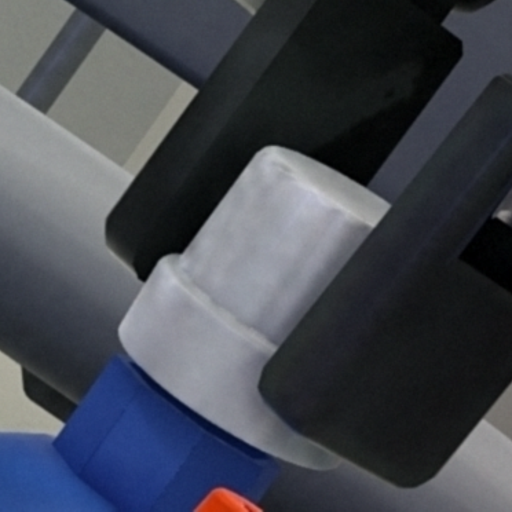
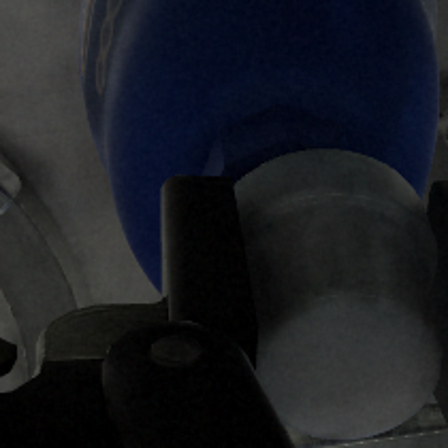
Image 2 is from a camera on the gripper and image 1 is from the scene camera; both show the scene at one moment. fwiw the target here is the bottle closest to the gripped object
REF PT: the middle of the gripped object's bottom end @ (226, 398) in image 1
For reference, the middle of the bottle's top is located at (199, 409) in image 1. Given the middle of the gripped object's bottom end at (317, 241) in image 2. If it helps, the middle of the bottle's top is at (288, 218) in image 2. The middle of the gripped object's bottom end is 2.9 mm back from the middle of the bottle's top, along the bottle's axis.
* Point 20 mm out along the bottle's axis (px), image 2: (304, 299)
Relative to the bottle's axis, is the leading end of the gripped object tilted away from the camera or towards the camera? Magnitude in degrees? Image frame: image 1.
7° away
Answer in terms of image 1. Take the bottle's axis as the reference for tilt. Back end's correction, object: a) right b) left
a
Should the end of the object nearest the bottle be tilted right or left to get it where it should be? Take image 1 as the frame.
left
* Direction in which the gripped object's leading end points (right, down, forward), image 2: [0.04, -0.45, 0.89]
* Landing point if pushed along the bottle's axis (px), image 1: (209, 421)
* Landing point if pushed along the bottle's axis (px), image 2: (315, 230)
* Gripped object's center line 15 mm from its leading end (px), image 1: (305, 269)
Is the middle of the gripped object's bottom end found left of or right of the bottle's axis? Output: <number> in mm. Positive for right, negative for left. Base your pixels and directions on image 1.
+1.5
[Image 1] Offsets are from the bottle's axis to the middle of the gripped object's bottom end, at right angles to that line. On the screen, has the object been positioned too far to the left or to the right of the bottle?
It has been positioned too far to the right.
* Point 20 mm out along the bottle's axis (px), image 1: (316, 244)
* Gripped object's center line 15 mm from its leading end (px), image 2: (336, 319)
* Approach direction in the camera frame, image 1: [-0.56, 0.82, 0.09]
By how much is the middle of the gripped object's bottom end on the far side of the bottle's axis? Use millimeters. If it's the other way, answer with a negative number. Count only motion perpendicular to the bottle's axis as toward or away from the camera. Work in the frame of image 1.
-3.1
